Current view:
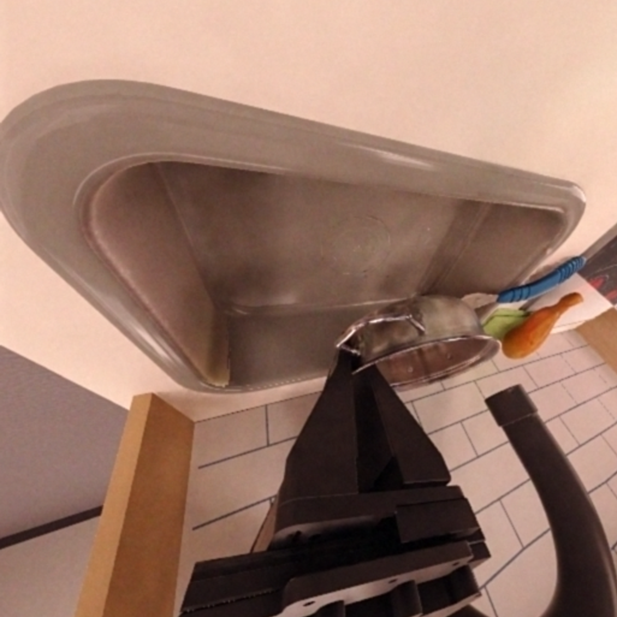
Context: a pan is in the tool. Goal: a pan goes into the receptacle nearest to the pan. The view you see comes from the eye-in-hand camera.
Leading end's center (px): (406, 329)
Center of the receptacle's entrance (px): (384, 314)
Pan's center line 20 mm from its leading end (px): (414, 356)
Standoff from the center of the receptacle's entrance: 9.1 mm
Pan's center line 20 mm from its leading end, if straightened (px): (418, 354)
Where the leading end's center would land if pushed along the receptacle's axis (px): (401, 318)
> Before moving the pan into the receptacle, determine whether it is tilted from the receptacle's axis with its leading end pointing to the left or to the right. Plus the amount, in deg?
8° right
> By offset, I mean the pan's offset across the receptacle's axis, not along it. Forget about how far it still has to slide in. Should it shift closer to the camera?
Yes
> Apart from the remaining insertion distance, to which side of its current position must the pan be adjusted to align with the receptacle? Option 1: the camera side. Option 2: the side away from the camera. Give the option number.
1
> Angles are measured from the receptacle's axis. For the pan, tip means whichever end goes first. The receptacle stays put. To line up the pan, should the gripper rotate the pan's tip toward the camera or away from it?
Rotate the tip 2° away from the camera.
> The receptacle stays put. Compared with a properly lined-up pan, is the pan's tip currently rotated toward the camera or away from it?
The tip is rotated 2° toward the camera.
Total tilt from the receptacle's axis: 8°
